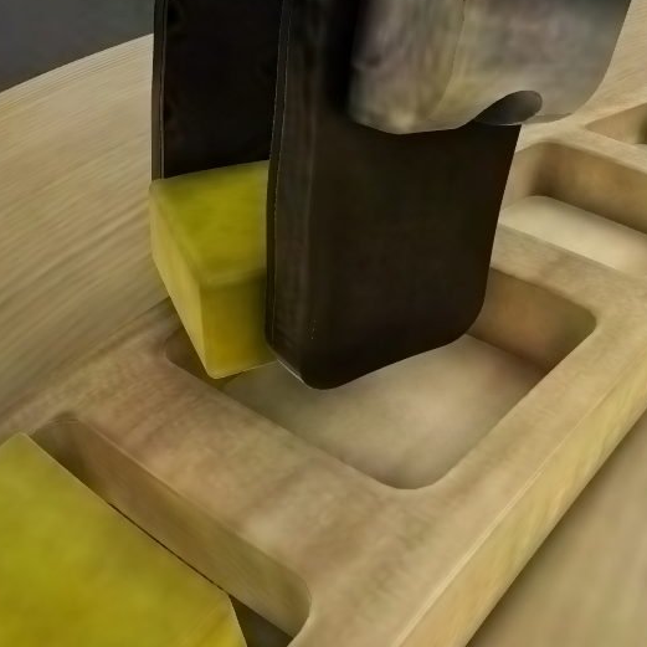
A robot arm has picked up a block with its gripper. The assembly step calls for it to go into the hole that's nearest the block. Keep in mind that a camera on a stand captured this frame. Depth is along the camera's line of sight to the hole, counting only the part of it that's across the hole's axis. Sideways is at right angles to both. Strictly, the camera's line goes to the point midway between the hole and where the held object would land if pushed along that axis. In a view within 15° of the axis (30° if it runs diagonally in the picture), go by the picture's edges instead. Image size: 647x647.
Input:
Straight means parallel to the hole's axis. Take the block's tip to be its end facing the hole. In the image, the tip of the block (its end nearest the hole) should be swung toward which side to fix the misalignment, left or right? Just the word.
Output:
right

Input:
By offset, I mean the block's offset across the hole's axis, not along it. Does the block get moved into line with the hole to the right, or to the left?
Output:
right

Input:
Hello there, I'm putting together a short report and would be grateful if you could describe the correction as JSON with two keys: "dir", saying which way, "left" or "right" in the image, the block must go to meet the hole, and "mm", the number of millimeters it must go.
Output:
{"dir": "right", "mm": 9.5}

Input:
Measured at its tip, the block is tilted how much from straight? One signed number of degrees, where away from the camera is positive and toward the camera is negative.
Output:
-4°

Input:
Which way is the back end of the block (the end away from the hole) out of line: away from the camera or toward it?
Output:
Away from the camera

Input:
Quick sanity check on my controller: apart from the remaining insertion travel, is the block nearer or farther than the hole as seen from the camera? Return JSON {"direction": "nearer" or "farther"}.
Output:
{"direction": "farther"}

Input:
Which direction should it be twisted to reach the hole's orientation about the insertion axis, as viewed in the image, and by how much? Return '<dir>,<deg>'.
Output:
counterclockwise,24

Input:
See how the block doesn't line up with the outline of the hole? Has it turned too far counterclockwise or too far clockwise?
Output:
clockwise
